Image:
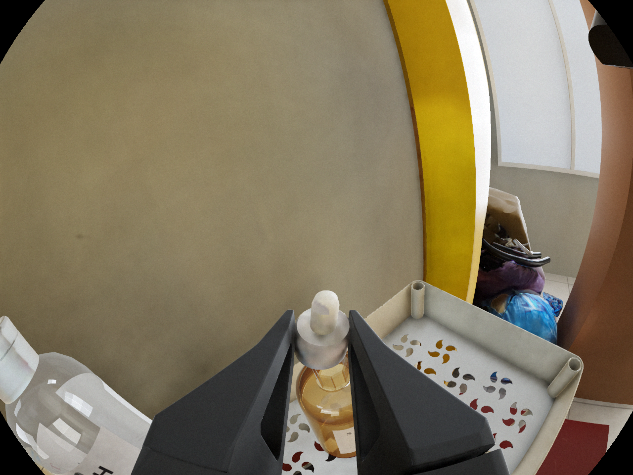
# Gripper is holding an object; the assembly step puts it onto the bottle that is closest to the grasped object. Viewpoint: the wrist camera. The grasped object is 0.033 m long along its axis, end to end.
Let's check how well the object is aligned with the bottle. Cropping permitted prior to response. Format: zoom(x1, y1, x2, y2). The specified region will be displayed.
zoom(250, 260, 420, 430)
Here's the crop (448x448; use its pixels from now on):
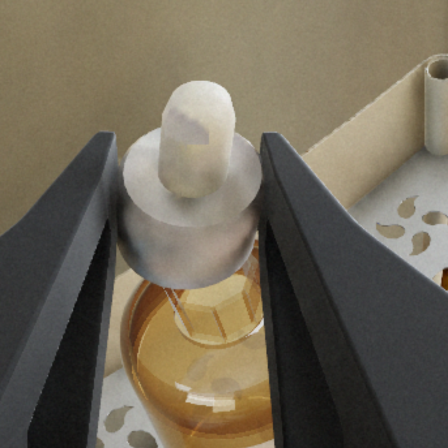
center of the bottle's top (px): [209, 271]
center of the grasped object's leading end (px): [185, 230]
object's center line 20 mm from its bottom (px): [185, 159]
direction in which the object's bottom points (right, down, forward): [0.01, 0.86, 0.52]
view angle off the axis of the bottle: 36.3°
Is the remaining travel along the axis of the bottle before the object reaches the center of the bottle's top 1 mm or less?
no
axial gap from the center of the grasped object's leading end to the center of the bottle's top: 19.3 mm
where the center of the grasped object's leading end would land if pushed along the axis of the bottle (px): [207, 287]
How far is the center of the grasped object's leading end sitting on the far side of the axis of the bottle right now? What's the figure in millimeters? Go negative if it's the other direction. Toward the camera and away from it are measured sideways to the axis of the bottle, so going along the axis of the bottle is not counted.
-3.8
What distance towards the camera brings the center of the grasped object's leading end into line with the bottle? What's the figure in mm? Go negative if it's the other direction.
-3.8
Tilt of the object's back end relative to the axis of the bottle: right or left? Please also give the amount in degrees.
10.5° right
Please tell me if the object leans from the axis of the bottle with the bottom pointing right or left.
left
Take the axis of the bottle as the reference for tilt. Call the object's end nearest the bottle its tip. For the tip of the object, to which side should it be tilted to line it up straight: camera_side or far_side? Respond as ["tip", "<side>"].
["tip", "camera_side"]
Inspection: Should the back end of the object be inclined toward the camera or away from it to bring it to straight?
The back end should be inclined 8.2° away from the camera.
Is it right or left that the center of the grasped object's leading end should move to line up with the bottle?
right
